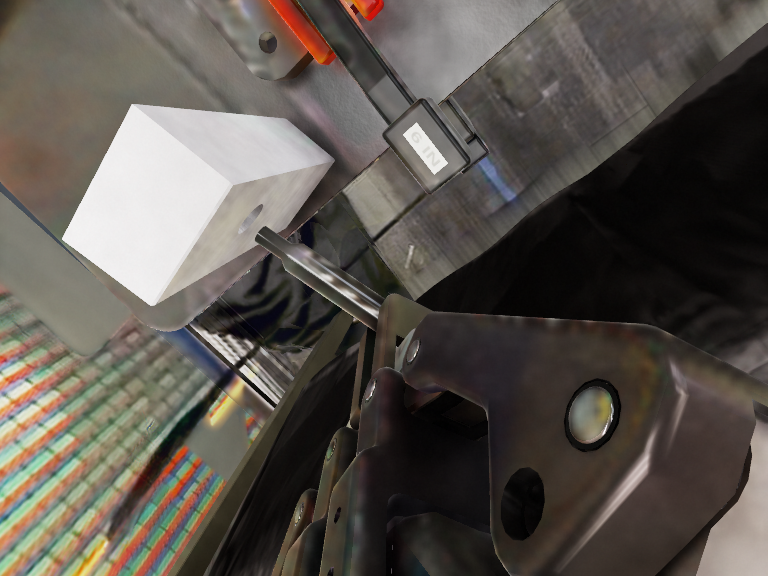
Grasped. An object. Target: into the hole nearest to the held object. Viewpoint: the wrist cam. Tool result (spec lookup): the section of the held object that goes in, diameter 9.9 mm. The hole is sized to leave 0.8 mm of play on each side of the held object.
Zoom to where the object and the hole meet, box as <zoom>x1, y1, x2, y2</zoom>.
<zoom>190, 160, 350, 320</zoom>
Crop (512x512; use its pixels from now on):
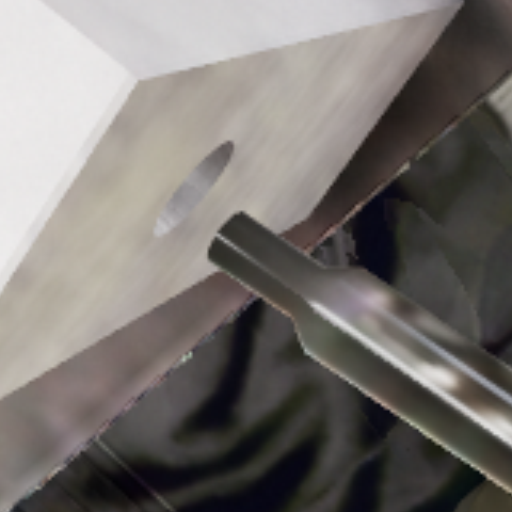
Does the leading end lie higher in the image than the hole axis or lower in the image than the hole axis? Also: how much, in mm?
Lower, 1.8 mm
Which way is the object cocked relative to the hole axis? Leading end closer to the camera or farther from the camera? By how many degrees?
Farther, 10 deg
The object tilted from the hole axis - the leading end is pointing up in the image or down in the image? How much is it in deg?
Down, 4 deg
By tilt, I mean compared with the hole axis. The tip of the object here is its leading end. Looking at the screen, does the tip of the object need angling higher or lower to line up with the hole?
Higher
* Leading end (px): (227, 236)
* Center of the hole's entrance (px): (195, 188)
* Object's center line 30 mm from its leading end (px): (477, 407)
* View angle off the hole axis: 78 deg
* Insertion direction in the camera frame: [-0.77, -0.62, -0.11]
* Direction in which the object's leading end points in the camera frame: [-0.83, -0.56, 0.06]
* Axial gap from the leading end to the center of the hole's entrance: 4.5 mm
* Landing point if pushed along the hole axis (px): (189, 207)
